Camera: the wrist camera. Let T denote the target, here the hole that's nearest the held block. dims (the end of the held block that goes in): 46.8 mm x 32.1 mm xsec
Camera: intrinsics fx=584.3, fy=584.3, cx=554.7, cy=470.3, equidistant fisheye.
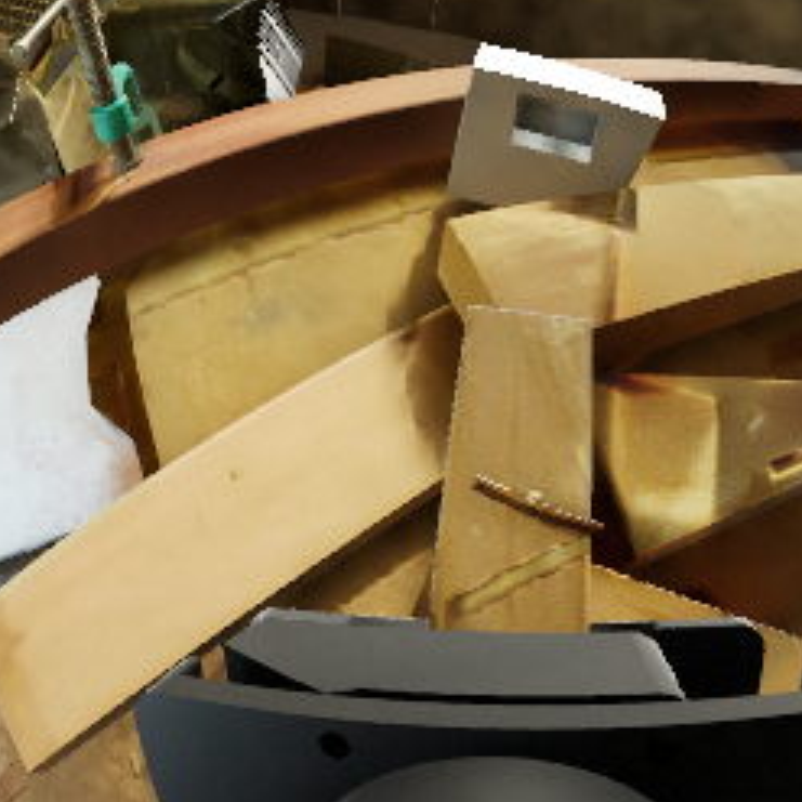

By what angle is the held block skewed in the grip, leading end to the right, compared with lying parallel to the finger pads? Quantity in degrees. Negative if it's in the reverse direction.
3.7
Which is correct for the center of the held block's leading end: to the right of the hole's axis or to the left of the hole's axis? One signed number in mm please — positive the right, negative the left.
0.1
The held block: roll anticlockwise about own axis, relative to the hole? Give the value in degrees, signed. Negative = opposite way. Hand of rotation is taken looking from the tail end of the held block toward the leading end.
8.1
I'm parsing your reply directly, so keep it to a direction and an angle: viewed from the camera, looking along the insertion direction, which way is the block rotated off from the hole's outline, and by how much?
counterclockwise 8.1°
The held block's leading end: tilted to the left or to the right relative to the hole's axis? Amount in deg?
Left, 0.4°
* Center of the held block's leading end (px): (530, 338)
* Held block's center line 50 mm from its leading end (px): (519, 460)
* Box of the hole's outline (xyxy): [510, 93, 602, 163]
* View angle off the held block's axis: 52.1°
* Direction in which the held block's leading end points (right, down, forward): [0.06, -0.90, 0.43]
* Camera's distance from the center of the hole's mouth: 32.1 cm
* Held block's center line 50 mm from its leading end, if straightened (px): (517, 461)
